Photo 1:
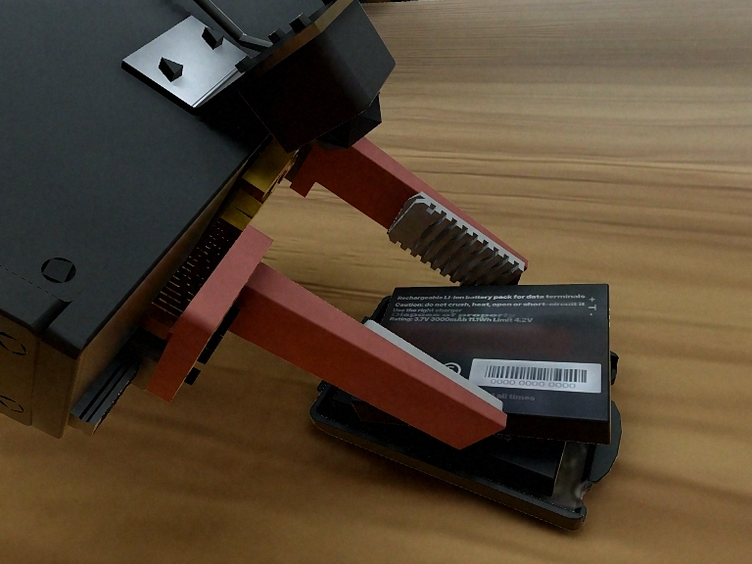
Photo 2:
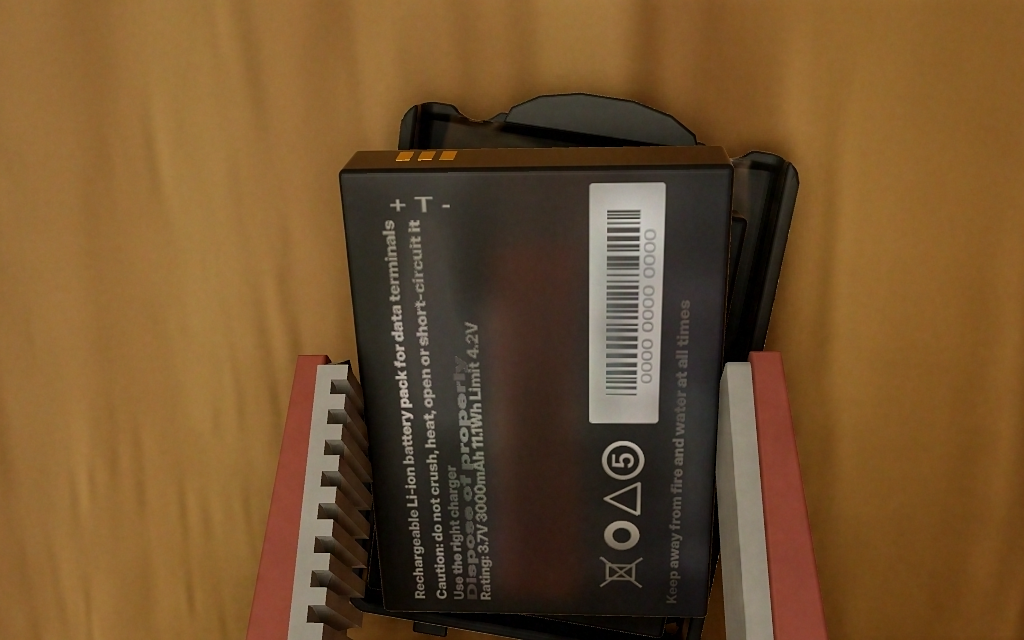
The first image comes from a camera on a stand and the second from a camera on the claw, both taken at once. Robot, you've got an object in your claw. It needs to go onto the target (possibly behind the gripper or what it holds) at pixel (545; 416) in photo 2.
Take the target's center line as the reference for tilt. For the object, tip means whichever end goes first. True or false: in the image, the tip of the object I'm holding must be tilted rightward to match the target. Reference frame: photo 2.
True

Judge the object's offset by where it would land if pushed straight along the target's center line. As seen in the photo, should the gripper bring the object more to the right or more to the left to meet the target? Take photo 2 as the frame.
It should bring it more to the right.

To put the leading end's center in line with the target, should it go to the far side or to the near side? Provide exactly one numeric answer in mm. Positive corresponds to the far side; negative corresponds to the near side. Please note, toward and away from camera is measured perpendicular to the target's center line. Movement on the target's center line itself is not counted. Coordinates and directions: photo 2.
+7.7

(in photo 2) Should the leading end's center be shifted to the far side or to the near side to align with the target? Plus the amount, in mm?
Far side, 7.7 mm

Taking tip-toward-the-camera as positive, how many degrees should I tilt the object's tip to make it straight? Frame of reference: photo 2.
-10 degrees

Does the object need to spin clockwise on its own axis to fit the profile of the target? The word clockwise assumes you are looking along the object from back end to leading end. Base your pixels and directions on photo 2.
Yes
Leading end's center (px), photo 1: (486,363)
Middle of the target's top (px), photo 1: (461,372)
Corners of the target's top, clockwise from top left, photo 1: (395,296), (592,346), (556,482), (329,399)
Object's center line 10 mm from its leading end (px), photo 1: (481,341)
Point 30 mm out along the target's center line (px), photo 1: (459,306)
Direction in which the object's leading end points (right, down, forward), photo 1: [0.30, 0.74, 0.61]
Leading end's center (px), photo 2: (542,380)
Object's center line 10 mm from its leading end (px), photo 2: (539,414)
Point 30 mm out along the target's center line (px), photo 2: (534,496)
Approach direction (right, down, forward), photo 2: [0.08, -0.24, 0.97]
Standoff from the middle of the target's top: 6.4 mm
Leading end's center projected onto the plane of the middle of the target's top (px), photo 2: (544,367)
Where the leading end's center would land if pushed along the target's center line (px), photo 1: (486,376)
